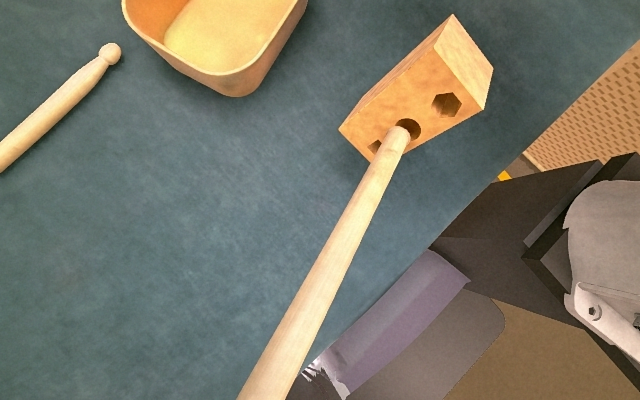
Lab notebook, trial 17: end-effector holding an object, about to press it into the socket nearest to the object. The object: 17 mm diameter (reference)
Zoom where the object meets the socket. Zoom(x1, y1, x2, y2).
zoom(340, 100, 460, 220)
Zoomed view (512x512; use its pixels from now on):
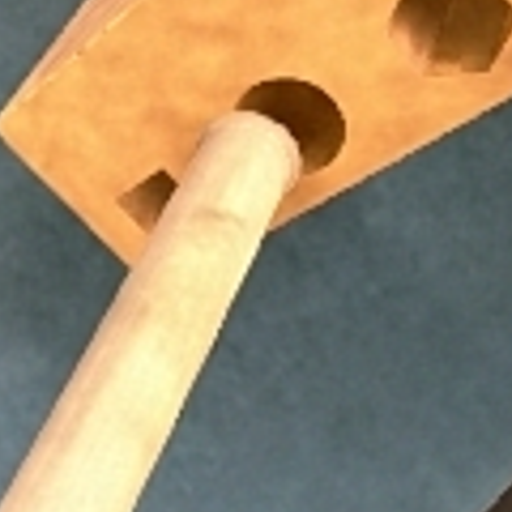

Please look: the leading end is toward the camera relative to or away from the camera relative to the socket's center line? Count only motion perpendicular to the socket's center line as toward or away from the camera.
Away

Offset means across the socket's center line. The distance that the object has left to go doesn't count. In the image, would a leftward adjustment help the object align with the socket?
No

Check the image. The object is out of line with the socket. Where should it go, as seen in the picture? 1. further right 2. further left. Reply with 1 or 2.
1
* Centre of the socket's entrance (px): (287, 128)
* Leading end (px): (246, 158)
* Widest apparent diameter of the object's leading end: 107 px
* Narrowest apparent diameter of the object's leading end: 88 px
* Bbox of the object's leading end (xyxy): [194, 111, 300, 202]
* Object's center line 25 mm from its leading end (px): (196, 254)
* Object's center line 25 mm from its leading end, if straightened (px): (196, 253)
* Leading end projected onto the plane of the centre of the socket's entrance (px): (249, 152)
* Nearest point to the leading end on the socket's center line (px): (284, 134)
